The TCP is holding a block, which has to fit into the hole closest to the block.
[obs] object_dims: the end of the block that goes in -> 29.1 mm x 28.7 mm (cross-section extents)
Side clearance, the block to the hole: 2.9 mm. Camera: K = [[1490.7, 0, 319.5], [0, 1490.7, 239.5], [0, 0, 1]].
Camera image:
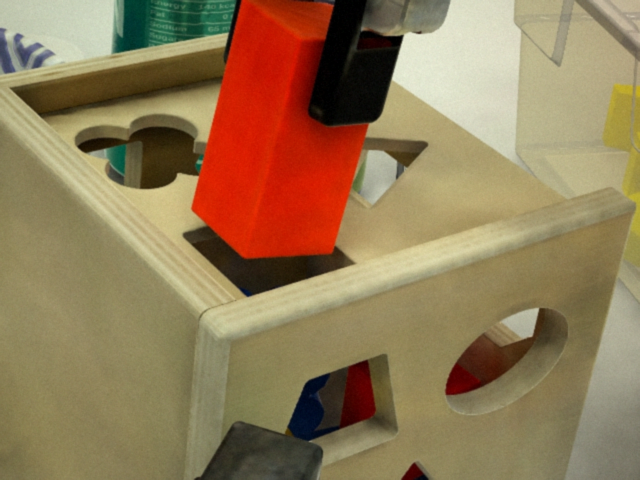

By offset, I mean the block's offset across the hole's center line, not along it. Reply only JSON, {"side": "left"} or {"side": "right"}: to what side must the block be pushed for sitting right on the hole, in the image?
{"side": "right"}
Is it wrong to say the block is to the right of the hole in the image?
Yes
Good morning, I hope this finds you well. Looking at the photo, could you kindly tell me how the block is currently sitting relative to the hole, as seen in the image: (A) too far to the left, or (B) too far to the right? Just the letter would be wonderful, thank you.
A
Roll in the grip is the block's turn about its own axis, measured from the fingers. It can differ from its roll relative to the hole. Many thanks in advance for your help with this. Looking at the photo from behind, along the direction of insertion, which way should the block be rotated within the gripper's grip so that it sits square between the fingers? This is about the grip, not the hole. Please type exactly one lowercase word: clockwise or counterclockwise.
counterclockwise
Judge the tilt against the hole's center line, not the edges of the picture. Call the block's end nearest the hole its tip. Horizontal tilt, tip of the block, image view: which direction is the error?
Left
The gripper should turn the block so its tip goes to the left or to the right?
So the tip goes to the right.
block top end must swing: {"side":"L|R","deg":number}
{"side":"L","deg":8}
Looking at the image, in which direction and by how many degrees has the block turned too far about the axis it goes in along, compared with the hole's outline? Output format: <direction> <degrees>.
clockwise 3
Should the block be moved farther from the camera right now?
No
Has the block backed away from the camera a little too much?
Yes
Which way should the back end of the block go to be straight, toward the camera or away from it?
Toward the camera, by 8°.
